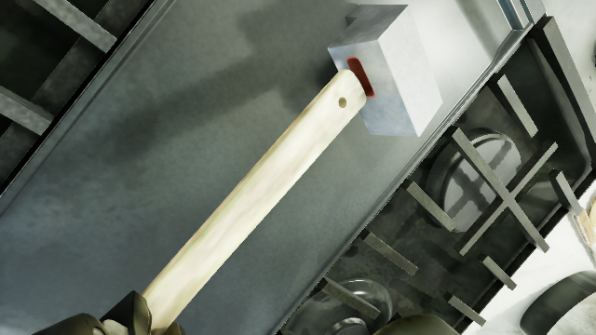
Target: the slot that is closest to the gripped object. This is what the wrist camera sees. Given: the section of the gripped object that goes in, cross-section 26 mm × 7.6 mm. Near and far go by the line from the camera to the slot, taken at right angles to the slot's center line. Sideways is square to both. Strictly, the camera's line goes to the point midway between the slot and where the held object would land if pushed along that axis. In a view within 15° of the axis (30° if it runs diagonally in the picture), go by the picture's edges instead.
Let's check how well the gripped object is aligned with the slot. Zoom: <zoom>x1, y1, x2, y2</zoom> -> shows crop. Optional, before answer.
<zoom>270, 30, 430, 190</zoom>
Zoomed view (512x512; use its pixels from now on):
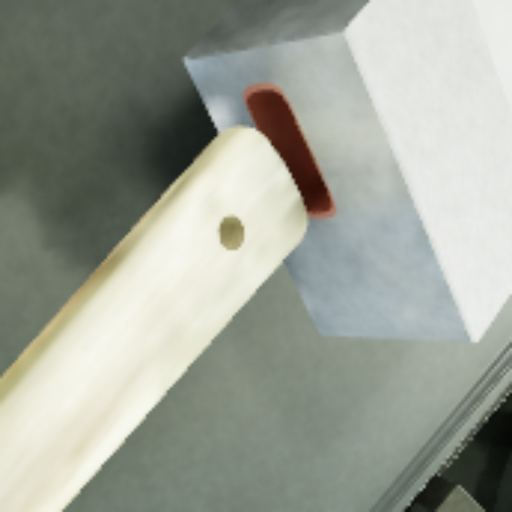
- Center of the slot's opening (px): (290, 153)
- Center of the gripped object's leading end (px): (276, 169)
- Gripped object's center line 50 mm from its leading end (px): (124, 345)
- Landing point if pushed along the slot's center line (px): (285, 159)
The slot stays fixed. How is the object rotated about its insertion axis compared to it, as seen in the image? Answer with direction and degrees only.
counterclockwise 6 degrees
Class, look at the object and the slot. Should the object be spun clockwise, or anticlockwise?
clockwise
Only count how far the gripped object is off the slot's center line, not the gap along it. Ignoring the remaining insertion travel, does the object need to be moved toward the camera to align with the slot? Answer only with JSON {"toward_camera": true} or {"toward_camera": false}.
{"toward_camera": true}
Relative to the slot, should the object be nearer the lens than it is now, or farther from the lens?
Nearer
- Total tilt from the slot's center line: 0 deg
